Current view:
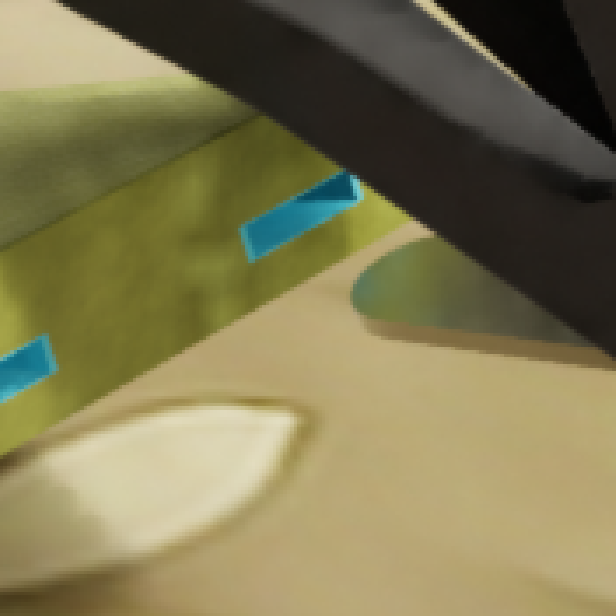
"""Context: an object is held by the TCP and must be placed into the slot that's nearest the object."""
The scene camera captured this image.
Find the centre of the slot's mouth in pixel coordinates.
(302, 212)

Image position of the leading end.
(368, 279)

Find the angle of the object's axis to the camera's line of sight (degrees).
49 degrees

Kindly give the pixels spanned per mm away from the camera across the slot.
9.6

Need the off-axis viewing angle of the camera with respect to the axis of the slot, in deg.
46 degrees

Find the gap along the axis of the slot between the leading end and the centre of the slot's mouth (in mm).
5.2 mm

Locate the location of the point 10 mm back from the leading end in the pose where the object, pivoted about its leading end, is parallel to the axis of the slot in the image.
(478, 281)

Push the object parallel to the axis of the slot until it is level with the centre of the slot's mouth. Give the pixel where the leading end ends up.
(316, 278)

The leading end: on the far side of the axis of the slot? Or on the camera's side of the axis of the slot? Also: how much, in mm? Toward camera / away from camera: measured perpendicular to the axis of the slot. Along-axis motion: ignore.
far side, 1.6 mm

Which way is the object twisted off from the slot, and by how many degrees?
Counterclockwise, 14°

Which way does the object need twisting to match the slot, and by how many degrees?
Clockwise, 14°
